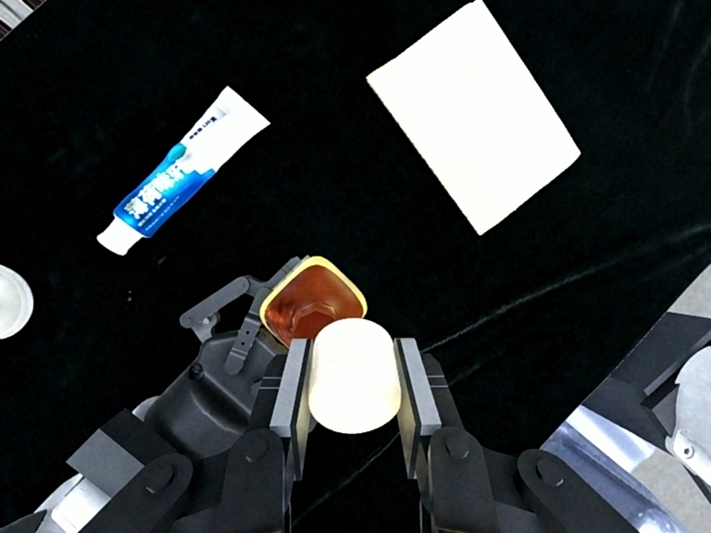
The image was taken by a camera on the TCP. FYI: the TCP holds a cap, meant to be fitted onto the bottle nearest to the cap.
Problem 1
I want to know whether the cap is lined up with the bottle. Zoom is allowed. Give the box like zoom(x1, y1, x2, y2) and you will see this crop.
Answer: zoom(260, 250, 480, 470)
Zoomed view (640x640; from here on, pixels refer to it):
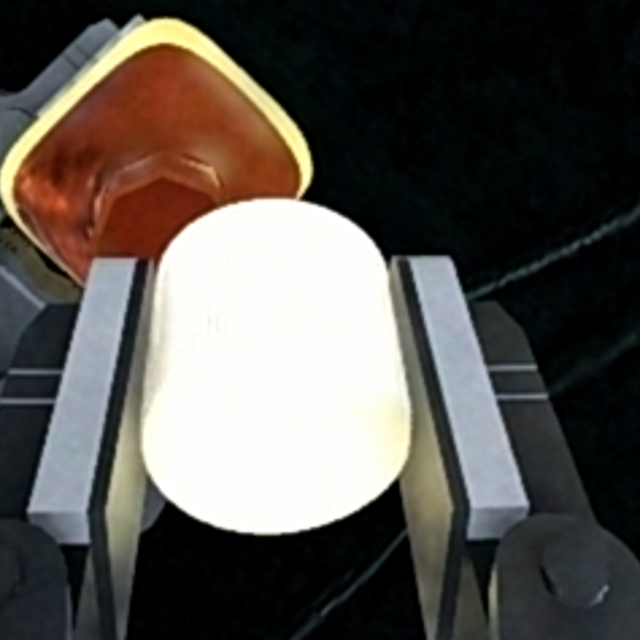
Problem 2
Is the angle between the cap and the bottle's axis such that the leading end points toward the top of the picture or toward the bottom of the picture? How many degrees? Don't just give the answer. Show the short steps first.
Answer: Leading end at (274,291)
20 mm back along its center line: (276,410)
If it were straight, that would be at (294,341)
The difference has a component of 74.0 px toward the bottom of the picture
At about 8.86 px/mm, that's 74.0 / 8.86 = 8.4 mm
Its back end leans asin(8.4 / 20) = 25° that way, so its leading end points toward the top of the picture
Answer: 25° up
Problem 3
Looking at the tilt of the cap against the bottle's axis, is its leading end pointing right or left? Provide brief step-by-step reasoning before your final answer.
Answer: Leading end at (274,291)
20 mm back along its center line: (276,410)
If it were straight, that would be at (294,341)
The difference has a component of 15.3 px left
At about 8.91 px/mm, that's 15.3 / 8.91 = 1.7 mm
Its back end leans asin(1.7 / 20) = 5° that way, so its leading end points right
Answer: right
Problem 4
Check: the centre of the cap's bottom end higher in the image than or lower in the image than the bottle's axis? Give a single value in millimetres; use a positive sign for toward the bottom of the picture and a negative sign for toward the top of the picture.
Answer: -0.3
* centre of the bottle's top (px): (164,244)
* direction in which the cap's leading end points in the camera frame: [-0.02, -0.44, 0.90]
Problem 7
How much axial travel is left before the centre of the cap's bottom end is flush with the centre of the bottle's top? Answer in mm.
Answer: Unclear from nearly end-on: probably 18 to 35 mm. A look from the side would settle it.
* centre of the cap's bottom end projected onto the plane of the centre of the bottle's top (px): (253,240)
